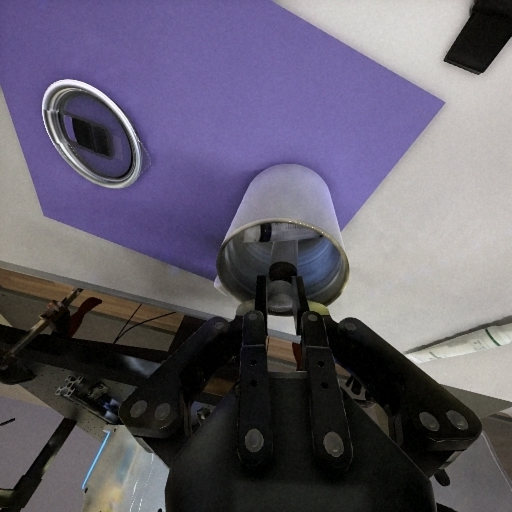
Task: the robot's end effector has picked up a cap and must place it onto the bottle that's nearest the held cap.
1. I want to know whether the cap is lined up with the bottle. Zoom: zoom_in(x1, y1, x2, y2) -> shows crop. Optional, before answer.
zoom_in(230, 230, 330, 330)
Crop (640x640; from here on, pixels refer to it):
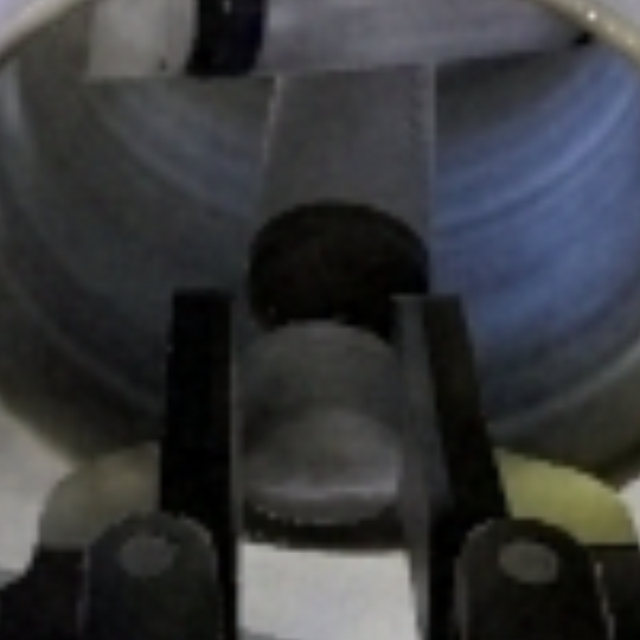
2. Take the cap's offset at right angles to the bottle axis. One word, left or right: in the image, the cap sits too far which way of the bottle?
left
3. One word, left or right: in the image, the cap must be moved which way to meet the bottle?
right
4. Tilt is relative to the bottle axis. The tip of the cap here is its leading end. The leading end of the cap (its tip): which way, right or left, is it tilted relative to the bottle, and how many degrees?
Left, 6°
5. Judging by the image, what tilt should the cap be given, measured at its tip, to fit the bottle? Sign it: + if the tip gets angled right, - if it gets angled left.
6°
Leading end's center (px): (317, 381)
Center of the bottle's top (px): (331, 349)
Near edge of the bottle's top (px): (336, 302)
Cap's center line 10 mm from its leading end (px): (320, 447)
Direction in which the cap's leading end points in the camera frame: [0.04, -0.64, 0.77]
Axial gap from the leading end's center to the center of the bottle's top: 4.8 mm
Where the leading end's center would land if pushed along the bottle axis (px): (319, 352)
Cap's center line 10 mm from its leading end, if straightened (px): (311, 446)
